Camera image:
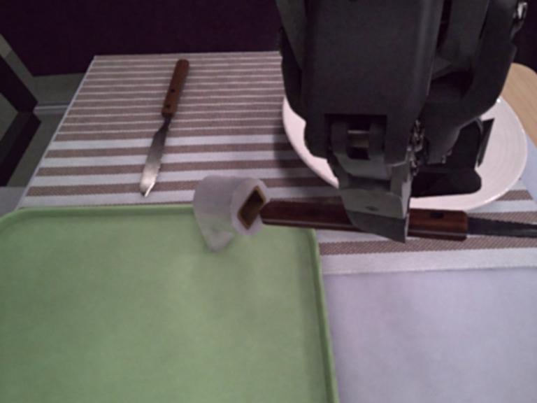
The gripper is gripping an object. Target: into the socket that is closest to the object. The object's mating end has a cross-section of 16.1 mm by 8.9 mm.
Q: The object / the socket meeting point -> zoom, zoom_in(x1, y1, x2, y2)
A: zoom_in(220, 140, 360, 280)
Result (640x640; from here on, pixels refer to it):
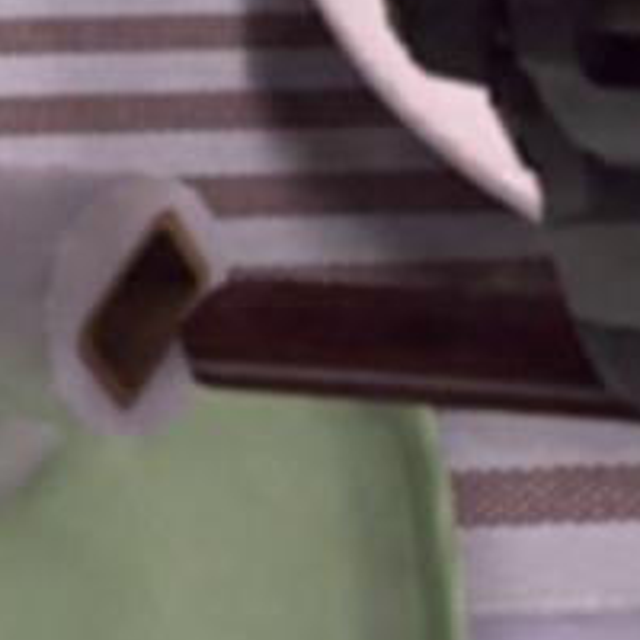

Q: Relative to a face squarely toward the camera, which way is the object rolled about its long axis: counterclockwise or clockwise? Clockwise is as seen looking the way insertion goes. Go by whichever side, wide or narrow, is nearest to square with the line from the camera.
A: counterclockwise

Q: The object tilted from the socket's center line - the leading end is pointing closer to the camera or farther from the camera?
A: closer

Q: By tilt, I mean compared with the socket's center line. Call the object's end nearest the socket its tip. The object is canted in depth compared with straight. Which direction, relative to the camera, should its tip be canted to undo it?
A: Away from the camera

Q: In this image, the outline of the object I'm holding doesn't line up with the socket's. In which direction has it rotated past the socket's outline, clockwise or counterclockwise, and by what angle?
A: Clockwise, 19°.

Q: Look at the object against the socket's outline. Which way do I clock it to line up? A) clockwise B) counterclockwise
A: B

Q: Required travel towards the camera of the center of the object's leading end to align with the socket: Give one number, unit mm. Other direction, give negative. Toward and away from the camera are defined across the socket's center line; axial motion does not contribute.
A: +2

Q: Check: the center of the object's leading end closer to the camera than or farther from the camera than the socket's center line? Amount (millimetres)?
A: 2 mm farther

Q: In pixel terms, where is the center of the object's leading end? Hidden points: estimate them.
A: (200, 329)

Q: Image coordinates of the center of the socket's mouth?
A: (146, 308)

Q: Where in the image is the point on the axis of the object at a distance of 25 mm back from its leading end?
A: (375, 344)

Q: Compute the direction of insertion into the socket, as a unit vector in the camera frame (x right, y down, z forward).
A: [-0.79, -0.12, 0.60]

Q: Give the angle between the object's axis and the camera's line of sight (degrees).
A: 57

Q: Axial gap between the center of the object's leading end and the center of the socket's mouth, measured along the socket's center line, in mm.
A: 8 mm

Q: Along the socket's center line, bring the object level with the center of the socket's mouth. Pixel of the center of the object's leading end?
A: (155, 321)

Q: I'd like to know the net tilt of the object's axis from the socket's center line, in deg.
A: 6
